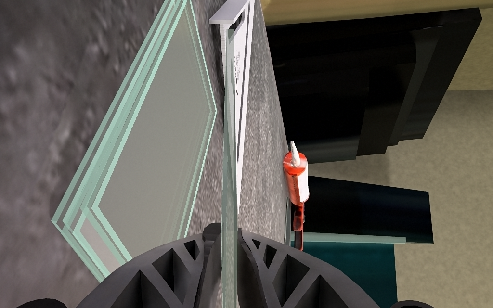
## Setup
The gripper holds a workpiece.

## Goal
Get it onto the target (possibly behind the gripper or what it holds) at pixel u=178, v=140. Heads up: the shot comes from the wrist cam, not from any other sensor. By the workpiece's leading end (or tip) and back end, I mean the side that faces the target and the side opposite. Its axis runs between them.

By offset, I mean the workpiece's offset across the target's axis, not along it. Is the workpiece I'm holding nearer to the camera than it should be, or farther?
It's nearer than it should be.
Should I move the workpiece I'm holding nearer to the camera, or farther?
I should move it farther.
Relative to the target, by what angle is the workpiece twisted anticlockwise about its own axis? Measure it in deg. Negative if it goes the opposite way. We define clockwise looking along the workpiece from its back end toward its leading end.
-13
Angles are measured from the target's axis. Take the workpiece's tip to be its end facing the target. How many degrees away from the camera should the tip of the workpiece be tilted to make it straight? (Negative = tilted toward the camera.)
12°
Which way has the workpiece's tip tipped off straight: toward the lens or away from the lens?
Toward the lens, by 12°.
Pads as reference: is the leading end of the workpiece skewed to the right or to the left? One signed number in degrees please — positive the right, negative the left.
-90
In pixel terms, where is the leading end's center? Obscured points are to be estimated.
[225, 179]
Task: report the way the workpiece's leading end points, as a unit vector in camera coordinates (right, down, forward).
[-1.00, 0.00, -0.04]
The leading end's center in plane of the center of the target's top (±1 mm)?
no
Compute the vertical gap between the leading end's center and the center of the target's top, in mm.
29 mm
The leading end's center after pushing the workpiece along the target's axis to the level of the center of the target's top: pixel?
[165, 179]
